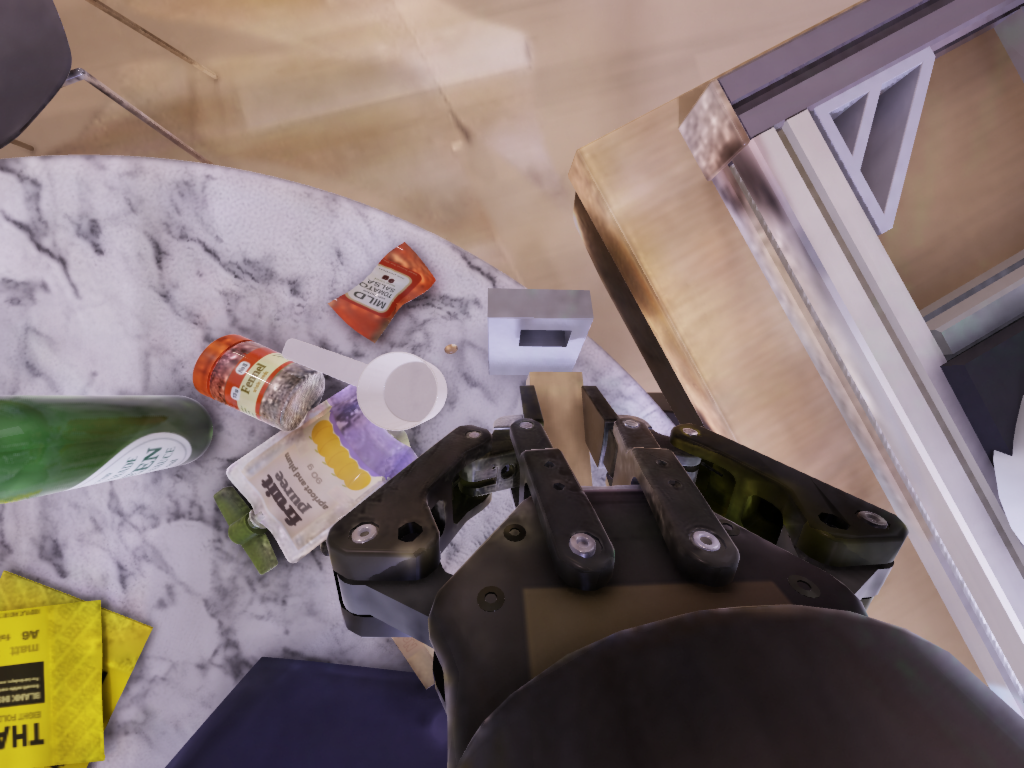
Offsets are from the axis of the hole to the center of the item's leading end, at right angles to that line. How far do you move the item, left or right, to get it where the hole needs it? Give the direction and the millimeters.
3.0 mm left
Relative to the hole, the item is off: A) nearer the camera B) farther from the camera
A
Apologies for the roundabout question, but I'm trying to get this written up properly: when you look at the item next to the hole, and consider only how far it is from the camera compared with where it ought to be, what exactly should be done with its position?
Move it farther from the camera
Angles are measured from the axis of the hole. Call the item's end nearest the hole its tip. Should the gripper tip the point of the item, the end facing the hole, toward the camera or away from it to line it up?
Away from it
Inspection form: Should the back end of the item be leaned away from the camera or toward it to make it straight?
The back end should be leaned 9° toward the camera.
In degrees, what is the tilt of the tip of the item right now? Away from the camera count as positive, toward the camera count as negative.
-9°
